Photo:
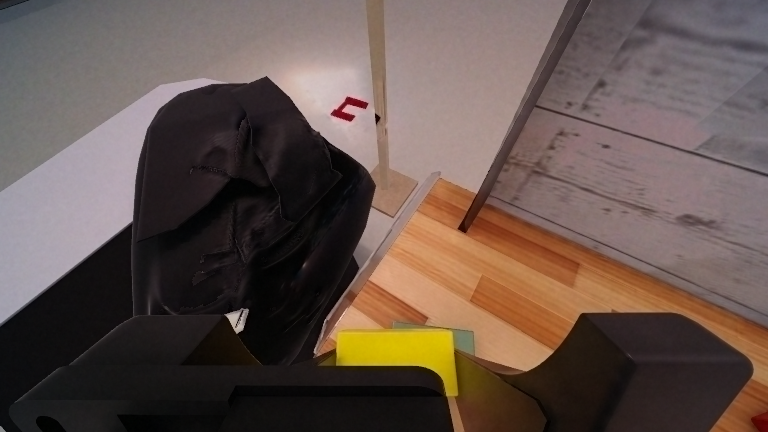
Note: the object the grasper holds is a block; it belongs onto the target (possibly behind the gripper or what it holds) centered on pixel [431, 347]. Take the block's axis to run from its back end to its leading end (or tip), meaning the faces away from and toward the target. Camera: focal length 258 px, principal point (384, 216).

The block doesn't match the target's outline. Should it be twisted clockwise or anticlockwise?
clockwise

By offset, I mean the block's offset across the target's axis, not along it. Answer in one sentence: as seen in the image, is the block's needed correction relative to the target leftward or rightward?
Its needed correction is rightward.

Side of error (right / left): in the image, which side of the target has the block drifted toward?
Left

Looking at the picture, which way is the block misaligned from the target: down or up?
Down

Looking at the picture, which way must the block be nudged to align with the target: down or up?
Up

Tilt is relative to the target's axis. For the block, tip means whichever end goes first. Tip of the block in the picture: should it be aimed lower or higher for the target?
lower
